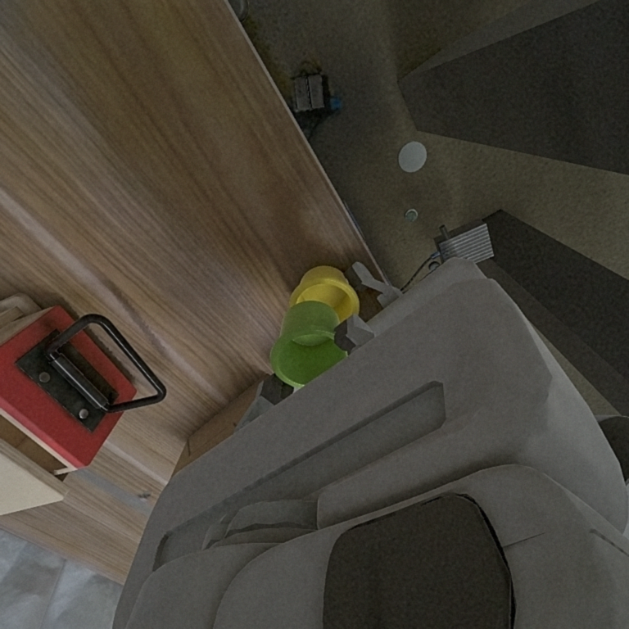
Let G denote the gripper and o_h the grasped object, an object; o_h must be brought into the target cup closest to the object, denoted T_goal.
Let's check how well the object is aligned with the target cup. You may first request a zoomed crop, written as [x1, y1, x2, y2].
[230, 230, 370, 370]
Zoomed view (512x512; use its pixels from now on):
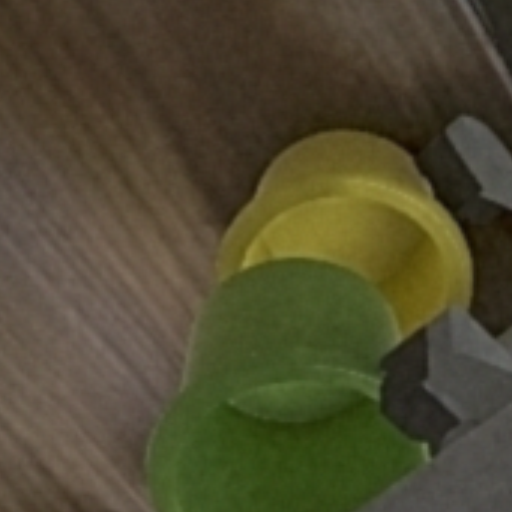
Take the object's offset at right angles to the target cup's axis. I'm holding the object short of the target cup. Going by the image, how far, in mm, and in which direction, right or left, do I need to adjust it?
9.4 mm, right
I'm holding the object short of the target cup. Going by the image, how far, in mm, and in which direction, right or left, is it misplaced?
9.4 mm, left
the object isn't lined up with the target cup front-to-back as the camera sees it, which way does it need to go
back, away from the camera
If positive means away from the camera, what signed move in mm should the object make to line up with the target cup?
+5.5 mm
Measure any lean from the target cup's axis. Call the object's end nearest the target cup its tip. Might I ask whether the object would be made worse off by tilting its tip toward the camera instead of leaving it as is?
Yes
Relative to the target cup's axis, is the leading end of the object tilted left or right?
left
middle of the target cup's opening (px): (343, 290)
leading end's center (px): (294, 343)
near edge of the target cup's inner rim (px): (347, 196)
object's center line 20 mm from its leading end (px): (297, 412)
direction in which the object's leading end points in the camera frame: [-0.03, -0.58, 0.81]
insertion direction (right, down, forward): [0.03, -0.53, 0.85]
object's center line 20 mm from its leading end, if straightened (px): (290, 406)
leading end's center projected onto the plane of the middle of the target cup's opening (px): (299, 266)
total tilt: 4.9°
